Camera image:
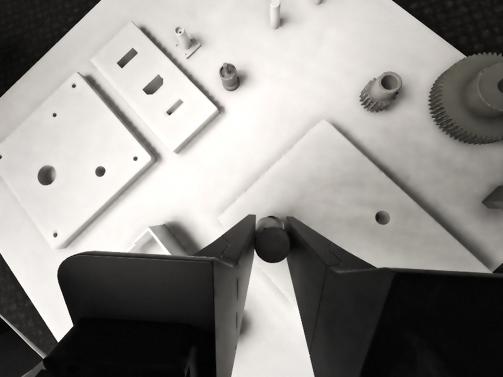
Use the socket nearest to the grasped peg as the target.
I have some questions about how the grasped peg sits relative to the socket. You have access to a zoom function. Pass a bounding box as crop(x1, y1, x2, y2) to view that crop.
crop(220, 170, 320, 270)
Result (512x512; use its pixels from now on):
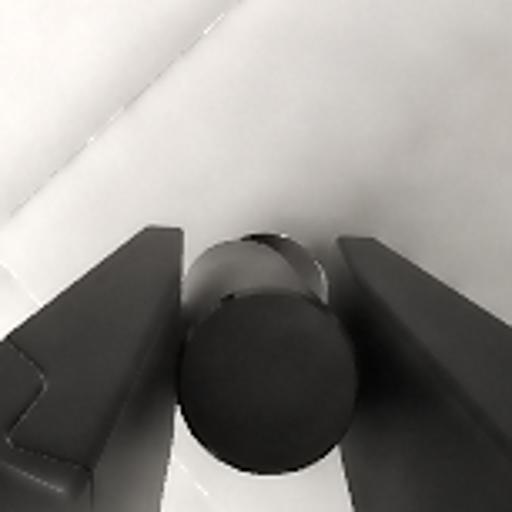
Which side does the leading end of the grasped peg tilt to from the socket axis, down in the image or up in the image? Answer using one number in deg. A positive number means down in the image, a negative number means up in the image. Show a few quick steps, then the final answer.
Leading end at (240, 299)
30 mm back along its center line: (254, 340)
If it were straight, that would be at (231, 328)
The difference has a component of 11.7 px down in the image
At about 9.76 px/mm, that's 11.7 / 9.76 = 1.2 mm
Its back end leans asin(1.2 / 30) = 2° that way, so its leading end points up in the image
Answer: -2
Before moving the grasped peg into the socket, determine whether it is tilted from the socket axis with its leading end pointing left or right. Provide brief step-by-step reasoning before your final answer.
Leading end at (240, 299)
30 mm back along its center line: (254, 340)
If it were straight, that would be at (231, 328)
The difference has a component of 22.4 px right
At about 9.62 px/mm, that's 22.4 / 9.62 = 2.3 mm
Its back end leans asin(2.3 / 30) = 4° that way, so its leading end points left
Answer: Left
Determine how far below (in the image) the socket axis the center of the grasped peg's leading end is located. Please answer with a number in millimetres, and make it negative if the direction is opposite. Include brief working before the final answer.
Leading end at (240, 299), socket at (265, 295)
Gap along the axis ≈ 2.9 mm
Pushed straight in, it lands at (240, 297)
Its miss has a component of 1.8 px down in the image
Scale that way ≈ 7.46 px/mm
Offset = 1.8 / 7.46 = 0.2 mm
Answer: 0.2
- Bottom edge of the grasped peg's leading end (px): (240, 360)
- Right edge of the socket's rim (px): (328, 296)
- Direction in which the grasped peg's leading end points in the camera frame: [0.03, 0.06, 1.00]
